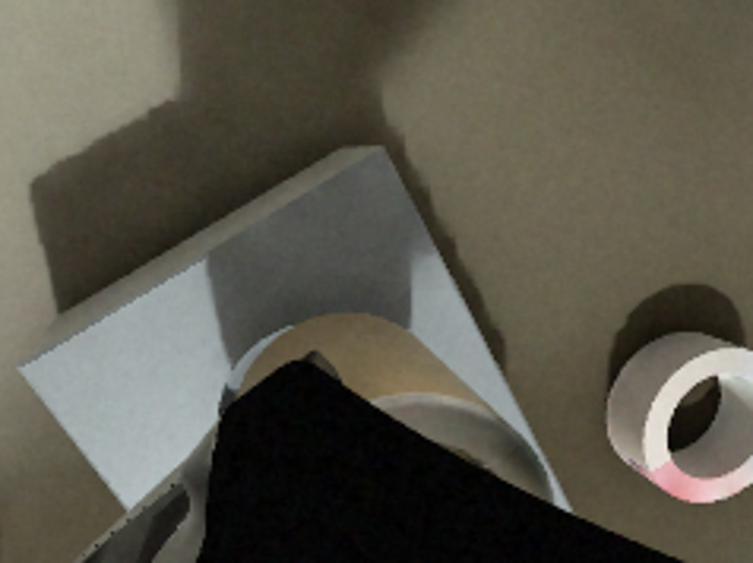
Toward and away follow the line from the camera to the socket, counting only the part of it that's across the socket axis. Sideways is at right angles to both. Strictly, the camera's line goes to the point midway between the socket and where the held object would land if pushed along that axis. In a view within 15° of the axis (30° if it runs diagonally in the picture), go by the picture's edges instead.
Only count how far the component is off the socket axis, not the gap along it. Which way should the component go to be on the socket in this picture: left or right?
left
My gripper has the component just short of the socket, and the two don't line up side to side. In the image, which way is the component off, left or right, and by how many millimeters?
Right, 4.3 mm
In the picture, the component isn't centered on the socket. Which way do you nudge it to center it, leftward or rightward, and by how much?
Leftward, 4.3 mm
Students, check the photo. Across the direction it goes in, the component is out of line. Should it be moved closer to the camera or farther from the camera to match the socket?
Farther
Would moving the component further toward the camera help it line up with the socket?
No
